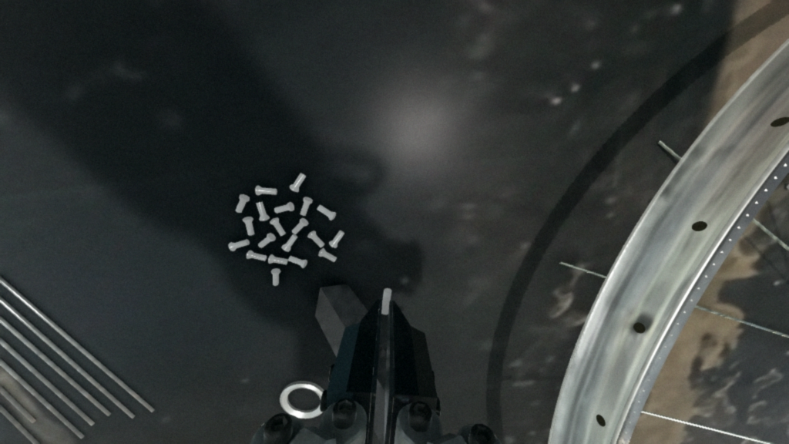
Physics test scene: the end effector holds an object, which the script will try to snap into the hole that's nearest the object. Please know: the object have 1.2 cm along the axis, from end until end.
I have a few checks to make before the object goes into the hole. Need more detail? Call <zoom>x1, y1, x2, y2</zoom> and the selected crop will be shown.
<zoom>300, 280, 430, 410</zoom>
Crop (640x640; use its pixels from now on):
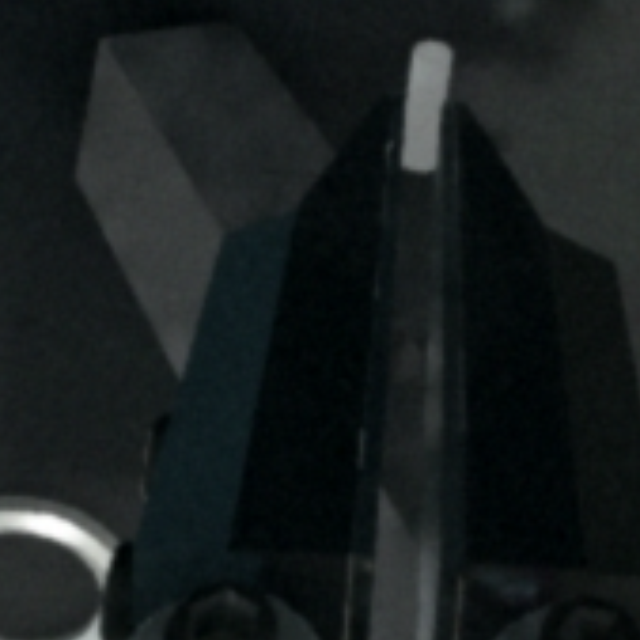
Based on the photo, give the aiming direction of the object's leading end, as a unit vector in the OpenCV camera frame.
[-0.13, 0.94, 0.32]
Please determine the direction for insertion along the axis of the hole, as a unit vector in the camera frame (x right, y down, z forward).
[-0.24, 0.93, 0.27]
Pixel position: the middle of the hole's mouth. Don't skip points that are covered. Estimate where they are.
[385, 353]
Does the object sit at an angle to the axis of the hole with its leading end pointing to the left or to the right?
right
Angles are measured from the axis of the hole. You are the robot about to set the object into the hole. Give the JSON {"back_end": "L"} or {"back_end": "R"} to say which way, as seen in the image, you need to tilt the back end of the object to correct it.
{"back_end": "R"}
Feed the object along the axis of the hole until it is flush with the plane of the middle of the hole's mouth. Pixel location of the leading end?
[362, 363]
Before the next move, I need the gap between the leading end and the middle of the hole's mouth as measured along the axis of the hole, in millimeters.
26 mm
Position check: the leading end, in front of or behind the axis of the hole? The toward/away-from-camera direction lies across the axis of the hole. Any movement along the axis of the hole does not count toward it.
in front
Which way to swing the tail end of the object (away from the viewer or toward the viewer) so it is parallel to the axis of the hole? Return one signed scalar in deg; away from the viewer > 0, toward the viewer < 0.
+3
